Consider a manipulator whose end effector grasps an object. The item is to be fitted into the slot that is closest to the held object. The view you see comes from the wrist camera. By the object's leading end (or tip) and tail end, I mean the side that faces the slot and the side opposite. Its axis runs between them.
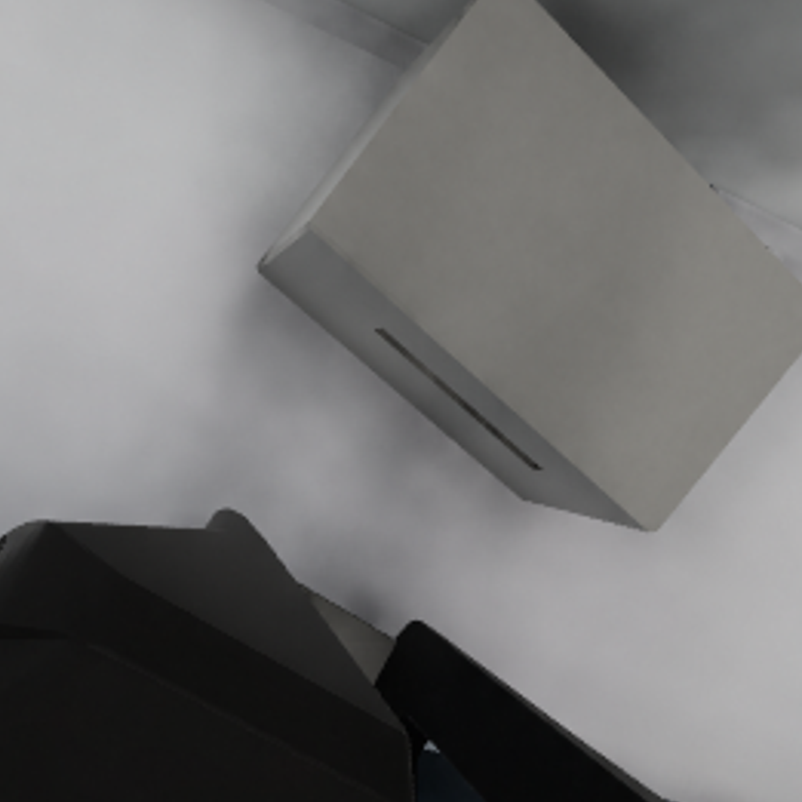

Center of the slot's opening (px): (460, 401)
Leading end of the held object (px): (309, 589)
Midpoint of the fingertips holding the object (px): (301, 603)
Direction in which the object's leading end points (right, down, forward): [0.50, -0.86, 0.07]
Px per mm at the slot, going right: 7.7
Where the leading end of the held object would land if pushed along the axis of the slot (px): (455, 403)
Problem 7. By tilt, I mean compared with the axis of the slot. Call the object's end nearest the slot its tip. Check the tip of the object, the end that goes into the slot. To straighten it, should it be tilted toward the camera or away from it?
Toward the camera
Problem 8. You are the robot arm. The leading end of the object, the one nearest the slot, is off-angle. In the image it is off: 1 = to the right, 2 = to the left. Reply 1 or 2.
2
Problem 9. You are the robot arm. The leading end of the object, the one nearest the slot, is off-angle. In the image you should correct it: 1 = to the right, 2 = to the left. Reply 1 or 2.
1
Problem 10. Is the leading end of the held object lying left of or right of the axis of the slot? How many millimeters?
Left, 0.3 mm
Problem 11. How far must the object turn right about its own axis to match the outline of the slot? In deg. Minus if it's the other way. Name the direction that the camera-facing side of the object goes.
12
